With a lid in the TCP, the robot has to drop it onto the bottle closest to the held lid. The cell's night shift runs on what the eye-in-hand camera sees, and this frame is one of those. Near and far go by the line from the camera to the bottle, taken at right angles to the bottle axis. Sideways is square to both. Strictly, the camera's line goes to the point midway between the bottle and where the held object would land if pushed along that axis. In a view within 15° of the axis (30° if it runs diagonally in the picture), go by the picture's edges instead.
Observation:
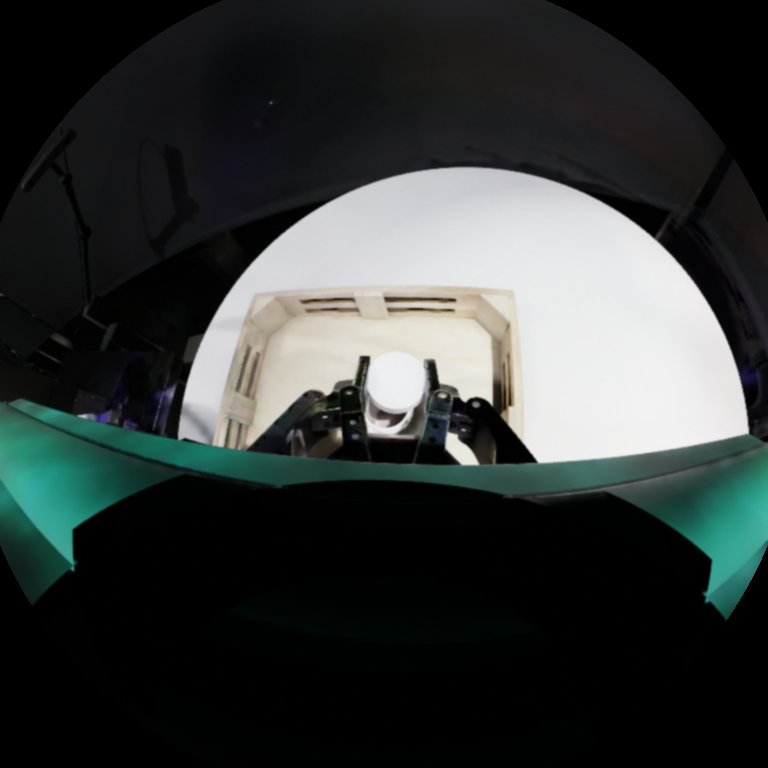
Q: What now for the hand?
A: Swing the lid's tail end 7° to the left and 3° away from the viewer, pivoting on its bottom. Shift the lid 12.6 mm to the left and 8.1 mm toward the viewer. Then slide it straight on.
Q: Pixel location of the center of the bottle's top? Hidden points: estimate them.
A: (385,405)
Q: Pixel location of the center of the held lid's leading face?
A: (396,384)
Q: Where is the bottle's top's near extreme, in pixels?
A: (396,427)
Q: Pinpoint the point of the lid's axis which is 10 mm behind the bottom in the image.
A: (396,379)
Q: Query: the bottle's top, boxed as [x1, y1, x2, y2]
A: [360, 380, 411, 430]
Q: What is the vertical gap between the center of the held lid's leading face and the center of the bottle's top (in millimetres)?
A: 5.2 mm
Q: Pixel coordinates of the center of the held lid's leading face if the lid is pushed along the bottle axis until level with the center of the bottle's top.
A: (397,387)
